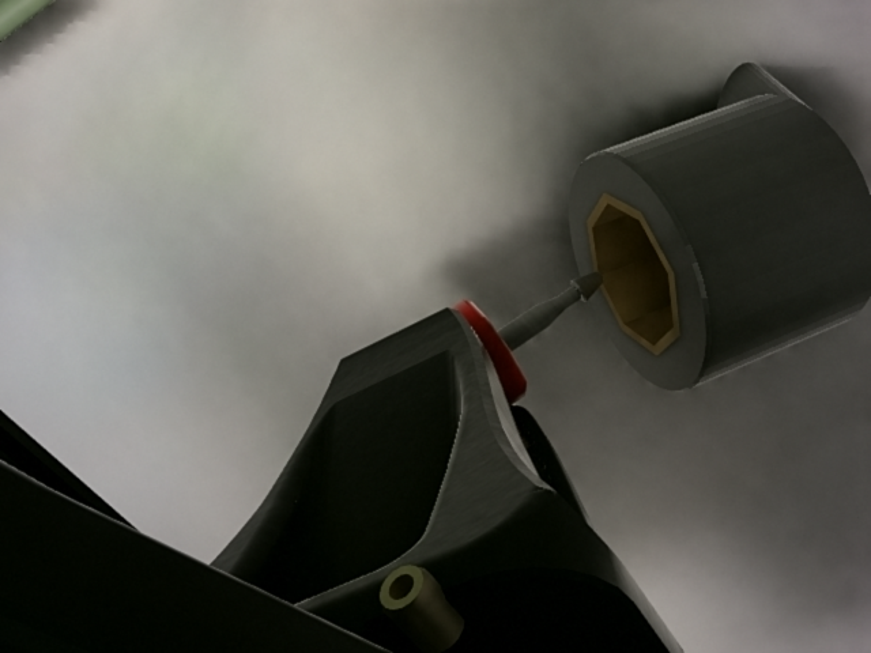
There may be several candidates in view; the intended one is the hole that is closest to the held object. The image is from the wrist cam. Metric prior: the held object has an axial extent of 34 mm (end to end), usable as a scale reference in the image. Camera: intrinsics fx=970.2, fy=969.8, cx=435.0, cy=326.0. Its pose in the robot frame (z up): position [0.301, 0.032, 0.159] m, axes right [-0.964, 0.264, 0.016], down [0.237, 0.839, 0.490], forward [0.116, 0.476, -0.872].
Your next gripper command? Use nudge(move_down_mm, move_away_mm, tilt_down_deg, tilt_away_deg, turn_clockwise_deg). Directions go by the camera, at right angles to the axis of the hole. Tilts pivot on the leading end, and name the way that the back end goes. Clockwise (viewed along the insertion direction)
nudge(1.5, -9.0, -13, -10, 0)
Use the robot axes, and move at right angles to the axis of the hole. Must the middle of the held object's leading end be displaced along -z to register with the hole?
no
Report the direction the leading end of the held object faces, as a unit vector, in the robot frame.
[-0.92, -0.22, -0.32]
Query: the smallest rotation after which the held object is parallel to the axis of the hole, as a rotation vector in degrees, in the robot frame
[6, -2, -15]
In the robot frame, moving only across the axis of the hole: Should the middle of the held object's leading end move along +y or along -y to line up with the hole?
-y
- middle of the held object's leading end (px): [601, 275]
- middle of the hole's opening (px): [630, 275]
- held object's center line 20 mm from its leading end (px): [496, 346]
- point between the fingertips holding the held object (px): [428, 380]
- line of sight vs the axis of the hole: 65°
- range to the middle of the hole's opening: 14.8 cm
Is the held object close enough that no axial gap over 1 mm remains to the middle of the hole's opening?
yes
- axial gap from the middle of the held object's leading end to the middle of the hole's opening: 0.6 mm
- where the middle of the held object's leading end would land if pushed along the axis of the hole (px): [604, 274]
